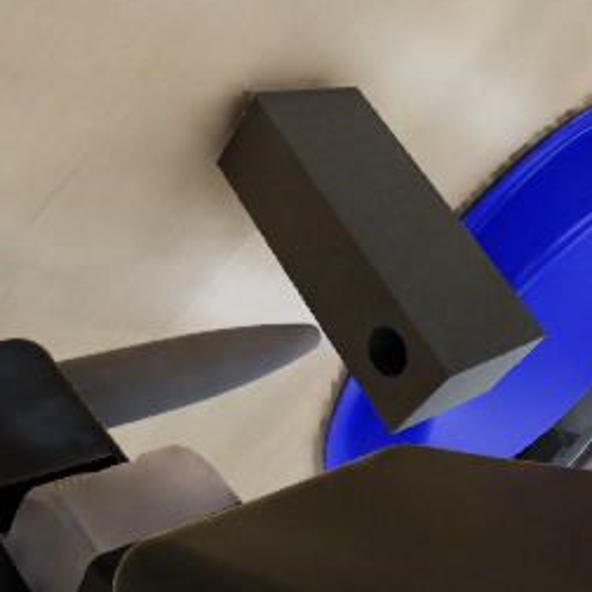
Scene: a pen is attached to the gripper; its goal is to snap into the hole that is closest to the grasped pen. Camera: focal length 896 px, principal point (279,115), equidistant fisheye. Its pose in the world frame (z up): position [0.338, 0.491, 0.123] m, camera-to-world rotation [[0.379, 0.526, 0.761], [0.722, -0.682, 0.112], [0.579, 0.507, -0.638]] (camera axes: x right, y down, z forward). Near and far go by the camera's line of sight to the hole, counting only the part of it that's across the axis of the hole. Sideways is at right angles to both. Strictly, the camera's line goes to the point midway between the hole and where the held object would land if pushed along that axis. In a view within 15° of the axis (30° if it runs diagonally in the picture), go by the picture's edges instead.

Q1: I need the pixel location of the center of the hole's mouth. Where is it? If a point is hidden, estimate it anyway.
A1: (387,351)
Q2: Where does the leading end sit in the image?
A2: (313,335)
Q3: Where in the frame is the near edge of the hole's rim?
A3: (405,346)
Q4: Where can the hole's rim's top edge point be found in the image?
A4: (379,326)
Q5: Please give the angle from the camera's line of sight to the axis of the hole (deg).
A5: 46.3°
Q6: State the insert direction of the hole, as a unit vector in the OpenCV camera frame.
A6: [0.76, -0.06, 0.64]
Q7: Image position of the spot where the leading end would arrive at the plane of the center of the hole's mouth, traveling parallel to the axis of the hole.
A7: (404,307)
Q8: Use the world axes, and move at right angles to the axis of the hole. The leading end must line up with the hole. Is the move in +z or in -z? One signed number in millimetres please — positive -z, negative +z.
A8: -1
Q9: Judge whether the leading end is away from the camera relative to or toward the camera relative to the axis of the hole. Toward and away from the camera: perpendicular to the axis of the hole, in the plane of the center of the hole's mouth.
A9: Toward
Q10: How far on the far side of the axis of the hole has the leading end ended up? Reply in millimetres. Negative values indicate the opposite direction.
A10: -8
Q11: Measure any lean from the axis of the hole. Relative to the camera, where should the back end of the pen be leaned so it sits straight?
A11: Away from the camera
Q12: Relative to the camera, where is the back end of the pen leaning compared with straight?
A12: Toward the camera
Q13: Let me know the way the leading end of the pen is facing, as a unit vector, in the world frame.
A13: [0.82, 0.56, -0.10]
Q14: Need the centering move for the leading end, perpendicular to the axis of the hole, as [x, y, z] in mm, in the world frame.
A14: [6.9, -7.7, 0.7]
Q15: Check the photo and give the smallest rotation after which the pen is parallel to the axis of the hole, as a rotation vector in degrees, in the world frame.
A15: [4, -4, 8]
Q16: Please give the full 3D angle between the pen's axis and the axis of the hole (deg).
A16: 9.6°
